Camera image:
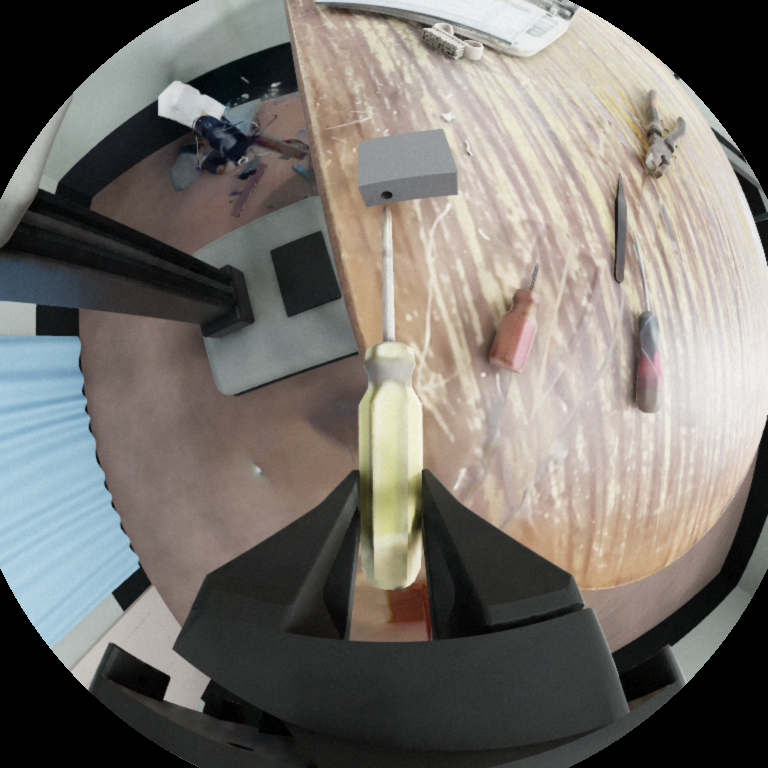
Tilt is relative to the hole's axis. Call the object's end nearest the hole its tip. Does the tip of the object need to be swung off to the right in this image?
No.
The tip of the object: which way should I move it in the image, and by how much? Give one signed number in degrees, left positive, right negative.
2°
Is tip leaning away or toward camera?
toward
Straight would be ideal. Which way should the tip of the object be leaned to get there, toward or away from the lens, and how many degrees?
Away from the lens, 4°
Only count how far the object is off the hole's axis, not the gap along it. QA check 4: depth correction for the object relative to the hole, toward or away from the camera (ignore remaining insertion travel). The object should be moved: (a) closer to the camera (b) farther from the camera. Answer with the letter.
a
